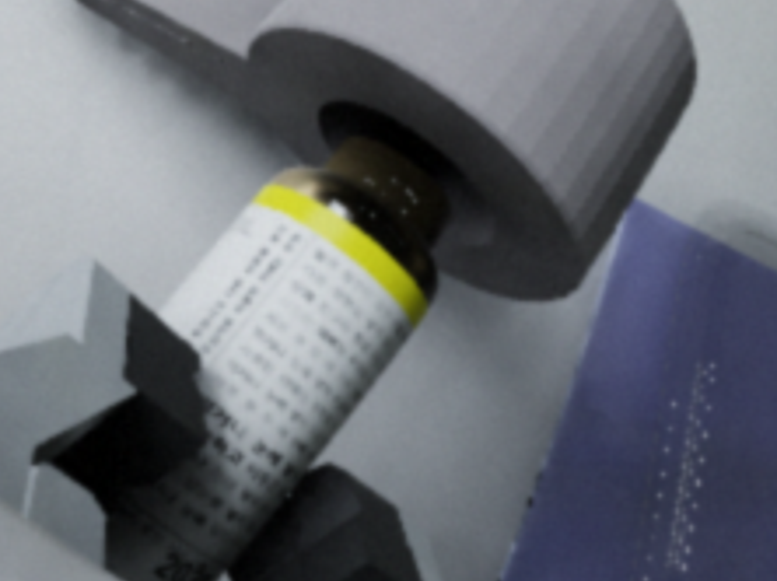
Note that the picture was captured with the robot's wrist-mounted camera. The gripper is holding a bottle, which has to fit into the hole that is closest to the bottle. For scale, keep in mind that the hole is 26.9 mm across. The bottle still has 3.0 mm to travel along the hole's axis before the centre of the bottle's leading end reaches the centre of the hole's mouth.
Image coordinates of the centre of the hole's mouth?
[403, 176]

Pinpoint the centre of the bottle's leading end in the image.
[397, 182]

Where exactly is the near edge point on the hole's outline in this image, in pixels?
[430, 142]

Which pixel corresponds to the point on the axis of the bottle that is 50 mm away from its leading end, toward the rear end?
[124, 521]

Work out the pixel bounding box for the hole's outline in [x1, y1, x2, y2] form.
[317, 100, 494, 246]

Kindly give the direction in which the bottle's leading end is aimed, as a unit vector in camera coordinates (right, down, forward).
[0.62, -0.72, 0.33]

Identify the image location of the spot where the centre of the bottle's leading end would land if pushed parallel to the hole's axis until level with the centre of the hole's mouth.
[412, 163]

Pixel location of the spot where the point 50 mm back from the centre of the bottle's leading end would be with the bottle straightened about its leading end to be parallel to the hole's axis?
[121, 519]

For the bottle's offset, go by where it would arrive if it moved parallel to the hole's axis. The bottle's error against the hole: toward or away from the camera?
Toward

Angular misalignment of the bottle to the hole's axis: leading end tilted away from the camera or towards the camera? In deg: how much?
towards, 1°
